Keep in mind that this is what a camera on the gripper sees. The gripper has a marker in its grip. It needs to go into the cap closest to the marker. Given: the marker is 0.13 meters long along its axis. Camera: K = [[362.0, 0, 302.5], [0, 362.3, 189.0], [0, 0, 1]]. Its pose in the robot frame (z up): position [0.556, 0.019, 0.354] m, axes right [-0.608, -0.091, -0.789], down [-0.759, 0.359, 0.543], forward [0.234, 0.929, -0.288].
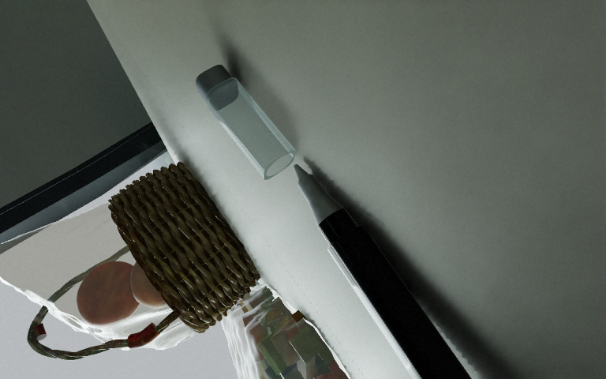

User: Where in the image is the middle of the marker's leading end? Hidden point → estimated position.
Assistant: [294, 164]
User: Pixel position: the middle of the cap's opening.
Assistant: [279, 164]
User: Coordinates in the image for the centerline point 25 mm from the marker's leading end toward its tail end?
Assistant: [348, 242]
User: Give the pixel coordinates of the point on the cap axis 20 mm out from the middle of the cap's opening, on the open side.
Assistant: [327, 223]
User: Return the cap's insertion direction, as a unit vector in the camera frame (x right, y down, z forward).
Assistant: [-0.61, -0.75, 0.23]
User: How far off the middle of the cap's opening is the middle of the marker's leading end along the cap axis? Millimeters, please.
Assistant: 1.9 mm
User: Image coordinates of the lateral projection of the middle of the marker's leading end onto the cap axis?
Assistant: [284, 170]
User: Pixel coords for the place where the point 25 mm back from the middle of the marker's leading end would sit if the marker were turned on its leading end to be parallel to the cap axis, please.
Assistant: [354, 237]
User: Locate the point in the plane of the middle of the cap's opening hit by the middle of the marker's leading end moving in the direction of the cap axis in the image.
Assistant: [290, 159]
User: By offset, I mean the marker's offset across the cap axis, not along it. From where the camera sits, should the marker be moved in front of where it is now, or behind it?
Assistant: in front
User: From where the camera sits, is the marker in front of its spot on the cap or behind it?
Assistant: behind
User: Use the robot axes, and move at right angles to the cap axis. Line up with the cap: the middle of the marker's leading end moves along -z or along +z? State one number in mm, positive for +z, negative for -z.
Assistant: 3.6
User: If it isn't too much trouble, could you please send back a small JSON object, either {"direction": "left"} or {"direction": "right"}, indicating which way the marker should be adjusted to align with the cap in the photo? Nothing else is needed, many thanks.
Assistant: {"direction": "left"}
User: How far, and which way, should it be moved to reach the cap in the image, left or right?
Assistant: 3.2 mm left
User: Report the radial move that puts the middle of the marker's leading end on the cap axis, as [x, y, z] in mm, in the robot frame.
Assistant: [0.0, -1.0, 3.6]
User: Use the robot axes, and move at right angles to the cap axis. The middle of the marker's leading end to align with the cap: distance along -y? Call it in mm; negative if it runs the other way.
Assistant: 1.0
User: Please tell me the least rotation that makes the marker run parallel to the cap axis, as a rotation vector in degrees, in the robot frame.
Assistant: [0, -5, -1]
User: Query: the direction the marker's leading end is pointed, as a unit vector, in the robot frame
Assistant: [1.00, 0.01, -0.08]
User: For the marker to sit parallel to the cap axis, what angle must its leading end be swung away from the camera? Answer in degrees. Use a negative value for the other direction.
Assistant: -2
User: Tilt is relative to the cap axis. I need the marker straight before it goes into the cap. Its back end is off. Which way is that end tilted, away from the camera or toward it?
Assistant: Toward the camera.
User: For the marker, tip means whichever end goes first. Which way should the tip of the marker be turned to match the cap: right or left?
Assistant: Left
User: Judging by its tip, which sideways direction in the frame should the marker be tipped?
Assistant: Left
